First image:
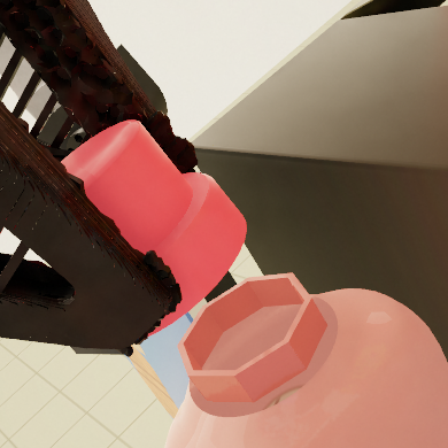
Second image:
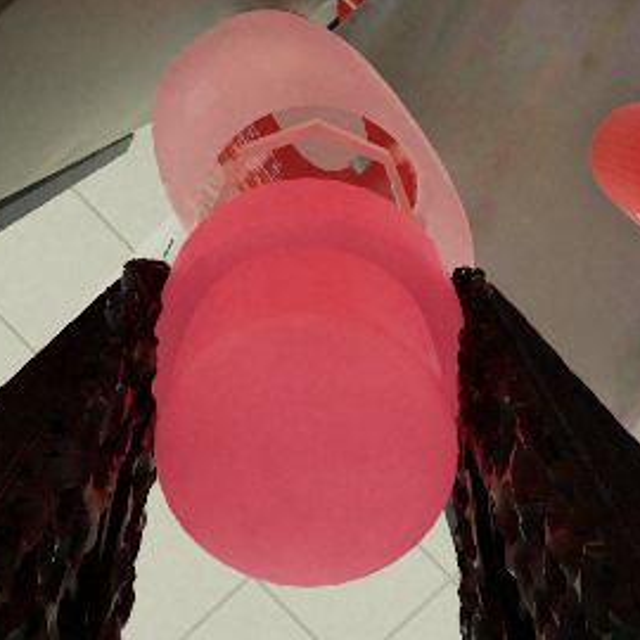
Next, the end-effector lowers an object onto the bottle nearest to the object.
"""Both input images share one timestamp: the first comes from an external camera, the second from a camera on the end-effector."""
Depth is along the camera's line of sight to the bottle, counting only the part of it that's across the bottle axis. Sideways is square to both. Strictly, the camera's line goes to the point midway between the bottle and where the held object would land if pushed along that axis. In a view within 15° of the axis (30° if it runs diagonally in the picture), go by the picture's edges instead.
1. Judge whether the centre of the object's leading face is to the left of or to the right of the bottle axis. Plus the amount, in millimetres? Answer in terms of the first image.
7 mm left
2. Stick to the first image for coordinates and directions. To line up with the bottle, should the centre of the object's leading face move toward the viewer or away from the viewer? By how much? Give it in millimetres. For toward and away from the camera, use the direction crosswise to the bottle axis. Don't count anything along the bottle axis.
4 mm toward
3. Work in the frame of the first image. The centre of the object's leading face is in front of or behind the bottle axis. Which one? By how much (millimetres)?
4 mm behind
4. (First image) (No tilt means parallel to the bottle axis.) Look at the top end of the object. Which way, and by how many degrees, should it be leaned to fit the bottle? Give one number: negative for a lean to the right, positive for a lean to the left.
-5.8°
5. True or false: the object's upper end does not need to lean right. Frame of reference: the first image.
false
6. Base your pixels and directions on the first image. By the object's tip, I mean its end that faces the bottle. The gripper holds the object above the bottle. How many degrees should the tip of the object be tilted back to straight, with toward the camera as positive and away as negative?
-3.4°
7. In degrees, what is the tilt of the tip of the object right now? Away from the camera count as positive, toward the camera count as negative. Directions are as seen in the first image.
-3.4°
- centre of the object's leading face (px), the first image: [169, 273]
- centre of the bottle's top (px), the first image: [242, 321]
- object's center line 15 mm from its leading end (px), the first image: [118, 217]
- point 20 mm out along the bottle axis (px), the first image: [192, 246]
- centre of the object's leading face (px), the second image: [308, 322]
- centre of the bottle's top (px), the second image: [312, 230]
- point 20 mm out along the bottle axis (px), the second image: [313, 270]
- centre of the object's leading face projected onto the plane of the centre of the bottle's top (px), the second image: [308, 282]
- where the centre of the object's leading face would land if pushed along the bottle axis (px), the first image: [210, 332]
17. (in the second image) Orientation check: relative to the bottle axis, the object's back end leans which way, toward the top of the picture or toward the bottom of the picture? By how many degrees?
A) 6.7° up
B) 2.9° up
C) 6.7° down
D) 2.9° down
C
